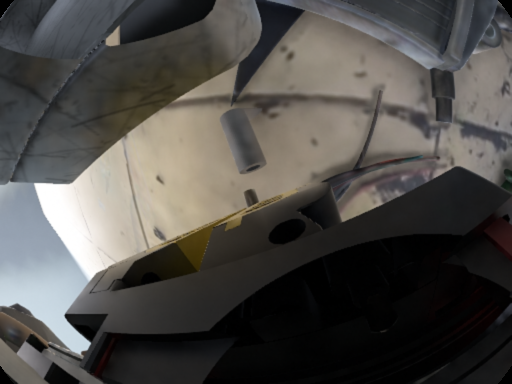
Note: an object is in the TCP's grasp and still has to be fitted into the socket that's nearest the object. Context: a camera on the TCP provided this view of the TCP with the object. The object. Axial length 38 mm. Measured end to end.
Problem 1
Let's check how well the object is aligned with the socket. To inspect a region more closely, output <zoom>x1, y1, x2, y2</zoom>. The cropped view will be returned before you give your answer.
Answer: <zoom>180, 130, 280, 230</zoom>
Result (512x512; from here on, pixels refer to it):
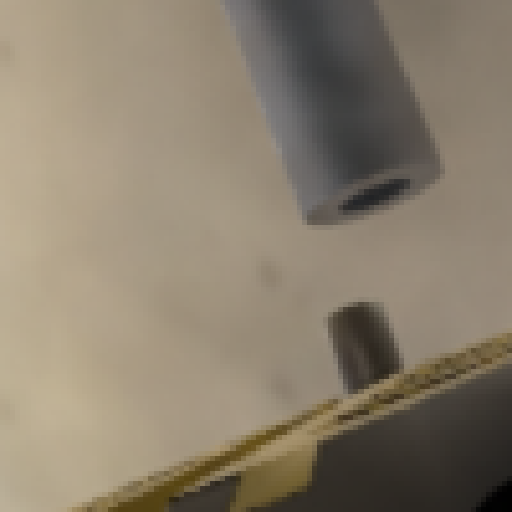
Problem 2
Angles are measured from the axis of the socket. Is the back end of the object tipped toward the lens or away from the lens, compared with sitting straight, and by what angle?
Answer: Toward the lens, 9°
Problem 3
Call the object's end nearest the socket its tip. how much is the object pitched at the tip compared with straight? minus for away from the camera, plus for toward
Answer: -9°
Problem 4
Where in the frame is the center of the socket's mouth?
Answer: (375, 196)
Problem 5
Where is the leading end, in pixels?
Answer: (353, 315)
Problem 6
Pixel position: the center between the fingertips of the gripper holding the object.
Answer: (399, 442)
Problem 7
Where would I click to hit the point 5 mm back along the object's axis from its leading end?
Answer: (368, 360)
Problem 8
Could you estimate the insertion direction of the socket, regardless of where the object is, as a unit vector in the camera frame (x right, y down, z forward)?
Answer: [-0.36, -0.92, 0.14]
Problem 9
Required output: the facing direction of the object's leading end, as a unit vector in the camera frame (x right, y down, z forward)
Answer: [-0.31, -0.90, 0.30]
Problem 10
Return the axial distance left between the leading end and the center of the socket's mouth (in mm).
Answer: 10.9 mm
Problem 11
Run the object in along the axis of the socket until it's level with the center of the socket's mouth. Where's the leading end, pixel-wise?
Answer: (316, 218)
